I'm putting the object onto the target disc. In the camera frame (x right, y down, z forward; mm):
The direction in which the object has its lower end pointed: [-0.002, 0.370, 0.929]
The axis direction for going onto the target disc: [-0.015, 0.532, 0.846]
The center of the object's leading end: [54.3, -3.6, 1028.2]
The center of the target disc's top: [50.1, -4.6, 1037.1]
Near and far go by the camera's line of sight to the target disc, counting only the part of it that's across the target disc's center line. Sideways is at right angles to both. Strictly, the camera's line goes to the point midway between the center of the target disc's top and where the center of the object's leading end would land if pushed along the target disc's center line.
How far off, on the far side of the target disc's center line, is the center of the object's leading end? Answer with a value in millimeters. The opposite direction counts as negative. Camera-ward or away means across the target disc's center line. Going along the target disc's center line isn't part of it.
-5.0
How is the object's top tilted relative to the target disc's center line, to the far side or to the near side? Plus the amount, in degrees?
10° to the near side
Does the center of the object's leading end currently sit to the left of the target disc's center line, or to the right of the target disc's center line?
Right
